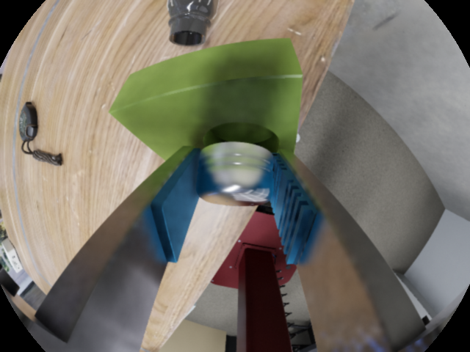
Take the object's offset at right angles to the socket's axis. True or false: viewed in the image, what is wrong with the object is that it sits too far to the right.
False

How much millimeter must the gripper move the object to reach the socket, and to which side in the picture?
2 mm to the right

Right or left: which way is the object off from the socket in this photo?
It's off to the left.

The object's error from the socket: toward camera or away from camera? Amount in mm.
Toward camera, 3 mm.

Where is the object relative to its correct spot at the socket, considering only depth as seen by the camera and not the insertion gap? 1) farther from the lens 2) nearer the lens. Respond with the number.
2

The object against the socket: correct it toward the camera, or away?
away

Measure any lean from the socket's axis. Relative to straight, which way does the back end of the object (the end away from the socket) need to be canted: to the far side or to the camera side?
Camera side

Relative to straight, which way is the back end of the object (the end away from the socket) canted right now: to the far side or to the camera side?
Far side

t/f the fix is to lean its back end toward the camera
true
